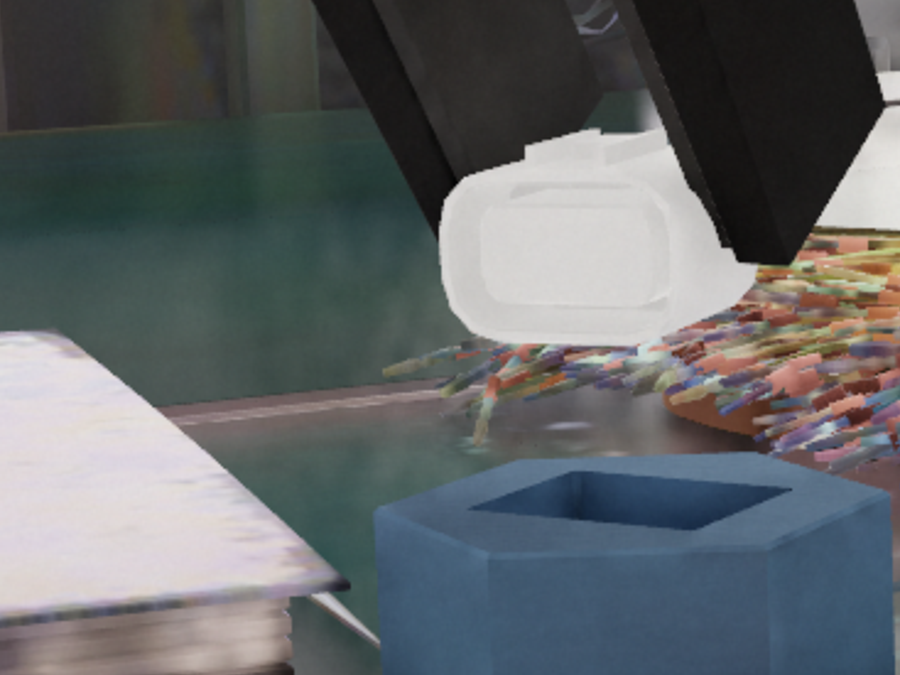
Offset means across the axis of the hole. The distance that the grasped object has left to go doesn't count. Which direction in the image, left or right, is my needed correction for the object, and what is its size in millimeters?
Right, 2 mm

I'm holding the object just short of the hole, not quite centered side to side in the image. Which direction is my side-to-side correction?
Rightward.
